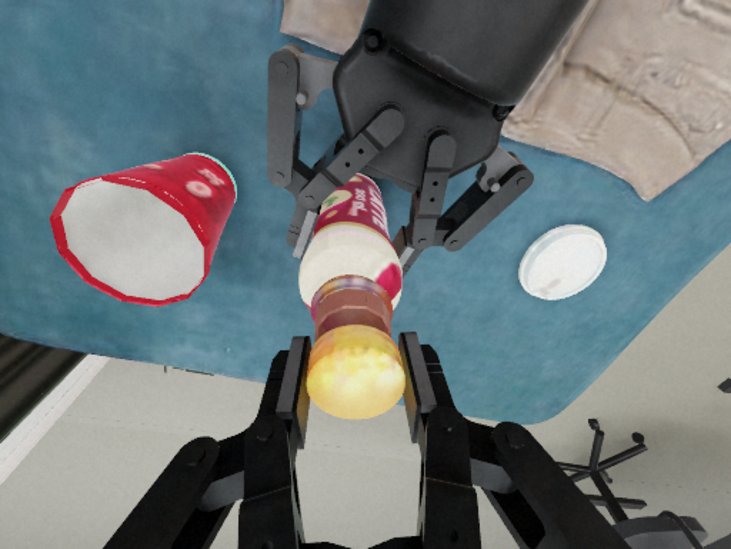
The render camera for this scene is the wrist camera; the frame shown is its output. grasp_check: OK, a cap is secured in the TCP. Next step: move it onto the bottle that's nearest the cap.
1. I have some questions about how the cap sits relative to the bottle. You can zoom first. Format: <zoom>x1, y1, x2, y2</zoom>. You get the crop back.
<zoom>300, 270, 460, 430</zoom>
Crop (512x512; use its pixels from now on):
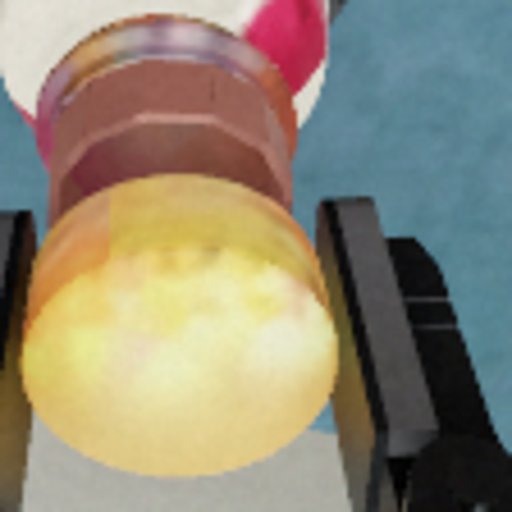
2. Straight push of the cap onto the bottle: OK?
No. Swing the cap's rear end 6 deg away from the camera, pivoting on its leading end. Shift the cap 9.4 mm toward the camera. Then guide it straight on.
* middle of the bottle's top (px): x=170, y=210
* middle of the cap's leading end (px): x=175, y=285
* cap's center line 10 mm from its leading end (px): x=176, y=338
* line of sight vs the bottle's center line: 43 deg
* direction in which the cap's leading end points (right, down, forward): [-0.05, -0.43, 0.90]
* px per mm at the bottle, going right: 7.5
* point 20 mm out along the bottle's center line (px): x=175, y=329
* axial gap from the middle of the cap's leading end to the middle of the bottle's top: 4.4 mm
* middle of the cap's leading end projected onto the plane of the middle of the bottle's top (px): x=173, y=260
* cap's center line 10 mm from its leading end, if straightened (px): x=177, y=344
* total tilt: 6 deg
